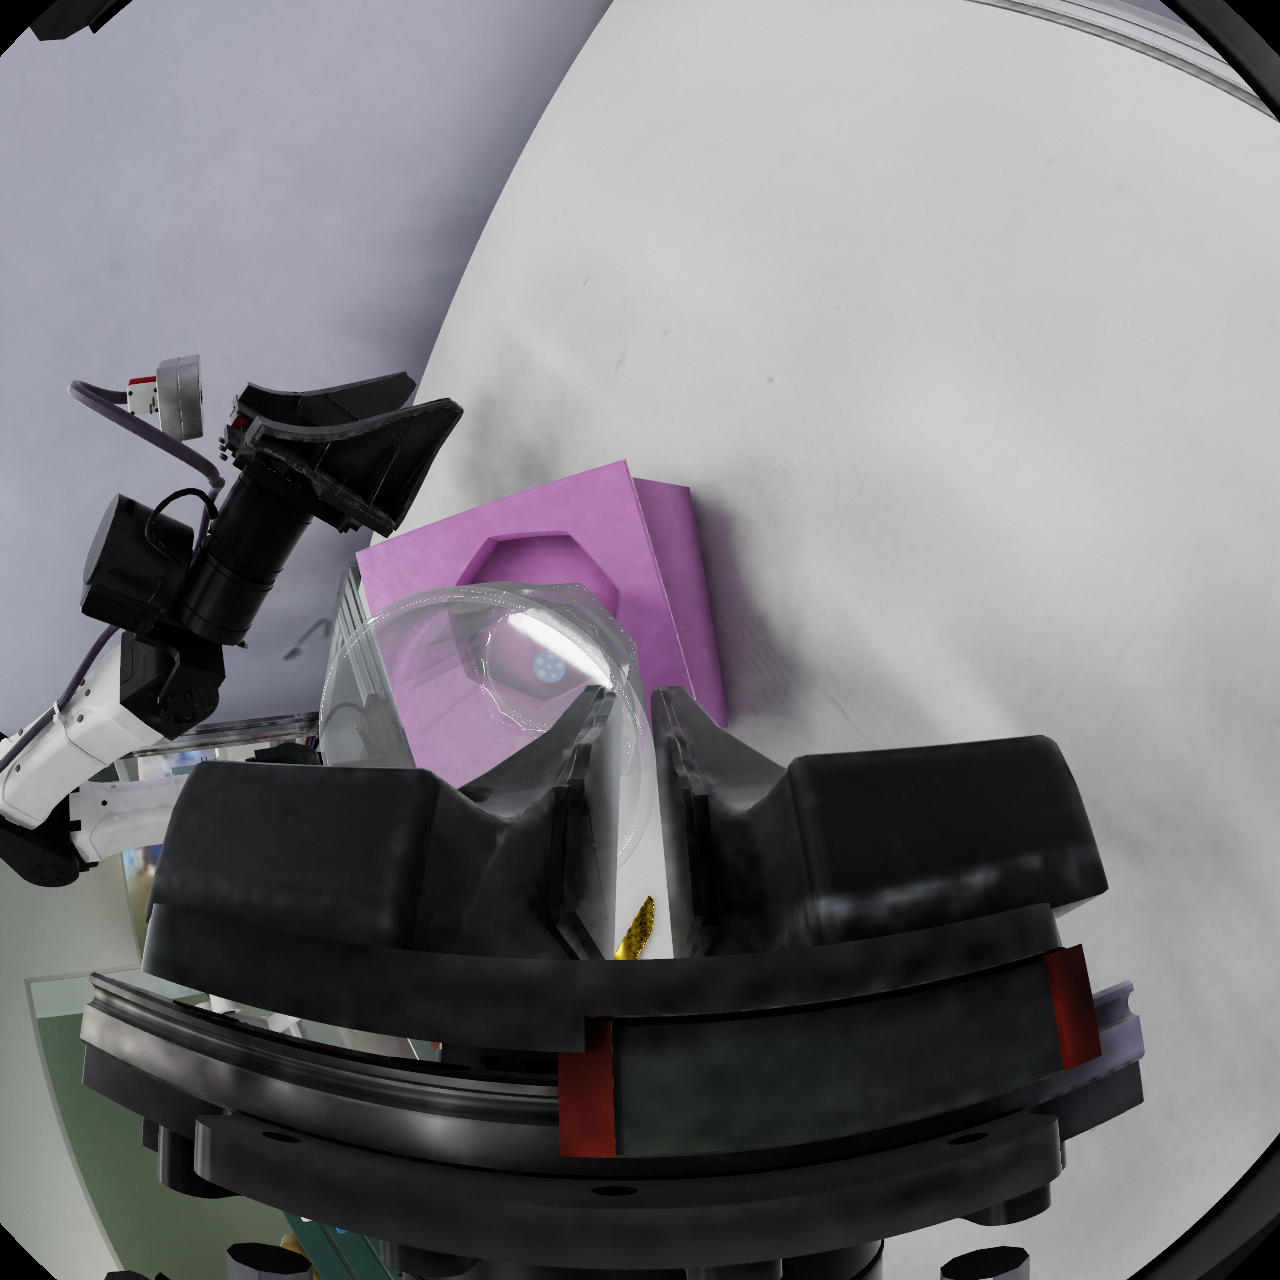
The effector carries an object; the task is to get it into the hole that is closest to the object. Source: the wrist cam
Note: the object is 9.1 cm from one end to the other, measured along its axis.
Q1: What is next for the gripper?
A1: Swing the object's tail end 9° toward the top of the picture, pivoting on its leading end. Shift the object 9 mm left and 18 mm toward the top of the picture. Then guide it straight in.

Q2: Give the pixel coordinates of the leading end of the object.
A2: (550, 665)

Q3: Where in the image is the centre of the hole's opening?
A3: (530, 617)

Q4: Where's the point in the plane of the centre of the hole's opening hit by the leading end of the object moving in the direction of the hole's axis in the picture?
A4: (553, 663)

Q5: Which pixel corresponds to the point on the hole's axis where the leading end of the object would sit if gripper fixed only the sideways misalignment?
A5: (526, 617)
